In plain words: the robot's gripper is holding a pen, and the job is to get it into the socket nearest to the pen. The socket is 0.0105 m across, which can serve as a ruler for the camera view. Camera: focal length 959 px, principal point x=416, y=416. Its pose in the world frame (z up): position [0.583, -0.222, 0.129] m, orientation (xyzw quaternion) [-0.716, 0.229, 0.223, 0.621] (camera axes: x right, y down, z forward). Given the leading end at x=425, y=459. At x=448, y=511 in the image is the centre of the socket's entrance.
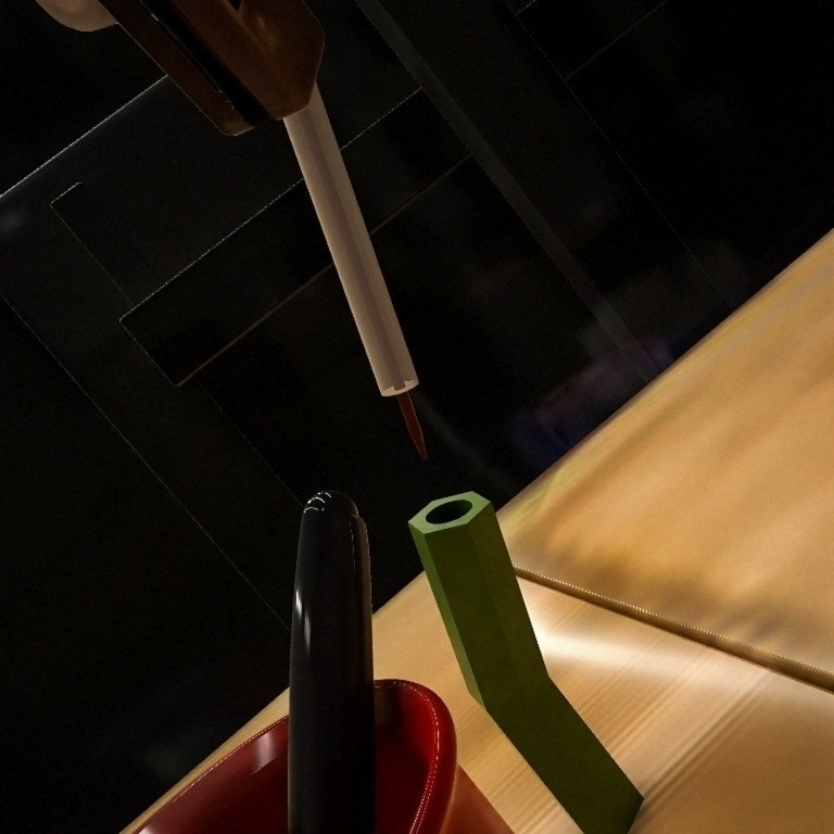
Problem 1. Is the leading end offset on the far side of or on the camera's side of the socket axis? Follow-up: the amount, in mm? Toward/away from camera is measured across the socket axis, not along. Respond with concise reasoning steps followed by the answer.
Leading end at x=425, y=459, socket at x=448, y=511
Gap along the axis ≈ 14.1 mm
Pushed straight in, it lands at x=445, y=519
Its miss has a component of 5.9 px towards the camera
Scale that way ≈ 1.86 px/mm
Offset = 5.9 / 1.86 = 3.2 mm
=> 3.2 mm to the camera's side
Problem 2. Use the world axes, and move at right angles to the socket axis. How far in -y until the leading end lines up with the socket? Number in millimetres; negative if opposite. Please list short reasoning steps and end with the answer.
Move right ≈ 1.1 mm, along [0.95, 0.00, -0.31]
Move away from the camera ≈ 3.2 mm, along [0.05, 0.99, 0.15]
y: 1.1 × 0.0 + 3.2 × 0.99 = 3.2 mm
=> -3.2
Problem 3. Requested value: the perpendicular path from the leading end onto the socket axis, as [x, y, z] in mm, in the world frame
[1.2, 3.1, 0.1]
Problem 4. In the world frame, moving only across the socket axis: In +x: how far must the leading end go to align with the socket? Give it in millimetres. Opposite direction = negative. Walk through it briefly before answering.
Move right ≈ 1.1 mm, along [0.95, 0.00, -0.31]
Move away from the camera ≈ 3.2 mm, along [0.05, 0.99, 0.15]
x: 1.1 × 0.95 + 3.2 × 0.05 = 1.2 mm
=> +1.2
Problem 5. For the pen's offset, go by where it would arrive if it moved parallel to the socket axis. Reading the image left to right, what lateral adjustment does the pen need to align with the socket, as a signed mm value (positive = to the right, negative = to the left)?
+1.1 mm
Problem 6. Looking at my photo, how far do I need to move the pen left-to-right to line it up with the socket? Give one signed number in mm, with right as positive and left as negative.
+1.1 mm
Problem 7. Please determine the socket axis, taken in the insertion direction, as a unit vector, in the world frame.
[-0.31, 0.16, -0.94]
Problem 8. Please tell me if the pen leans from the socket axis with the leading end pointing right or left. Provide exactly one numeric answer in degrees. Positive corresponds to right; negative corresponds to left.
0
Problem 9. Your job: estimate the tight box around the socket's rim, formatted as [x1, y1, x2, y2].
[425, 499, 472, 524]
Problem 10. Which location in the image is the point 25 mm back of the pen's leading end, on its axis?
x=385, y=346
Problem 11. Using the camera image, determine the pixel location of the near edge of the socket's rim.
x=452, y=521
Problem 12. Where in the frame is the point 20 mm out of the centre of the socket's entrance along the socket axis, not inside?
x=419, y=427
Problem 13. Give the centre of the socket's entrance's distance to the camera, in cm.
20.6 cm
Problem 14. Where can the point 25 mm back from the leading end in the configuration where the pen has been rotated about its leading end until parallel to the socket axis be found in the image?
x=386, y=346
